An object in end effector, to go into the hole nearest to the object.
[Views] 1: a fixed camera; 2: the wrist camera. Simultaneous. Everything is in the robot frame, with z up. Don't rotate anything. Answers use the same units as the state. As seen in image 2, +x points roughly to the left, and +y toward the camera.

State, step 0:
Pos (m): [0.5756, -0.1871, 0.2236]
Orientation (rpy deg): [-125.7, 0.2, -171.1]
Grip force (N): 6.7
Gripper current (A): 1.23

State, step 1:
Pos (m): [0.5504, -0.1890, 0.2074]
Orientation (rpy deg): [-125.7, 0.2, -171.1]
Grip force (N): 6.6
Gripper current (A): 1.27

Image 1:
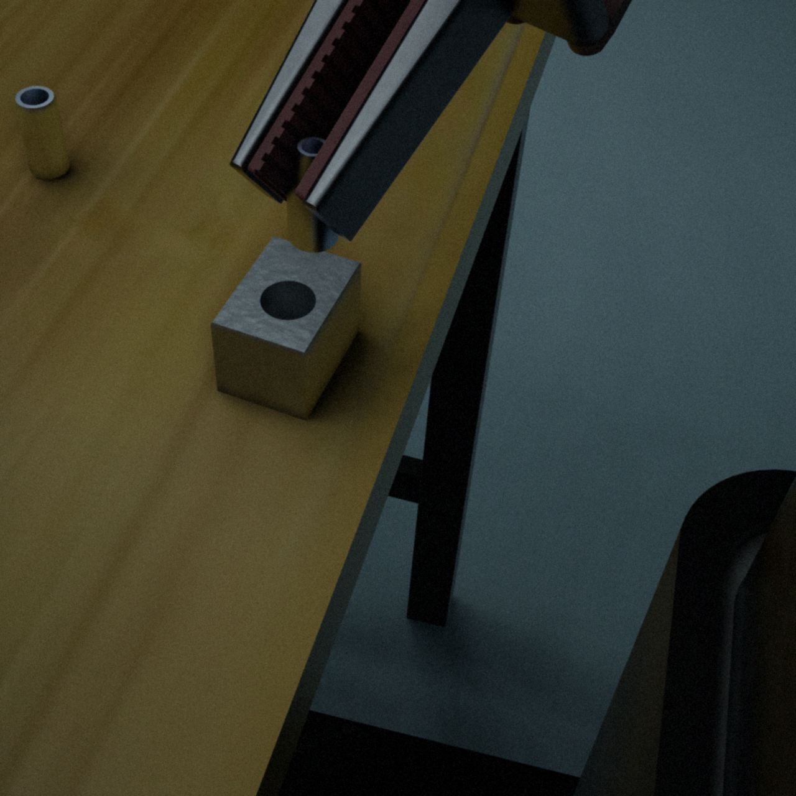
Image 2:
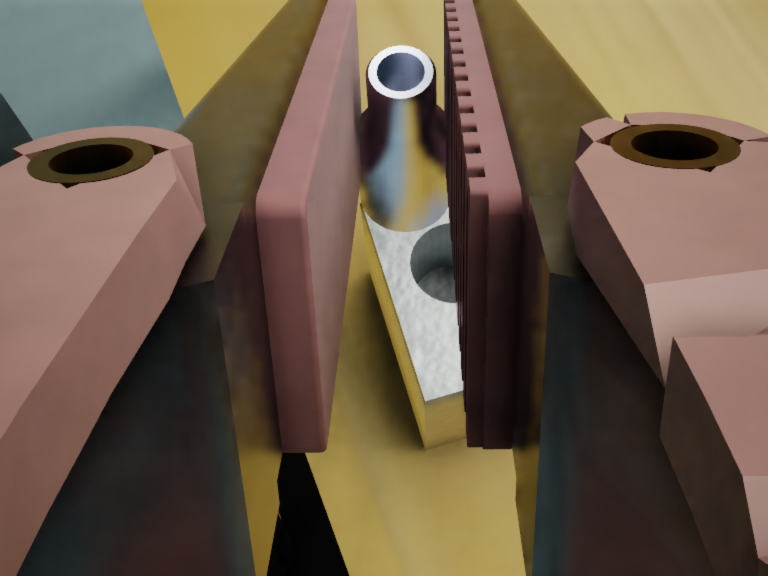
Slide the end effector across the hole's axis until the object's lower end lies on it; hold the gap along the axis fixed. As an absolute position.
[0.5439, -0.1918, 0.2074]
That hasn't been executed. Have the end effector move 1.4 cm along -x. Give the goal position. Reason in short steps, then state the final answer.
Now at [0.5504, -0.1890, 0.2074]
Move by [-0.0140, 0.0000, 0.0000]
x: 0.5504 - 0.0140 = 0.5364
y: -0.1890 + 0.0000 = -0.1890
z: 0.2074 + 0.0000 = 0.2074
=> [0.5364, -0.1890, 0.2074]
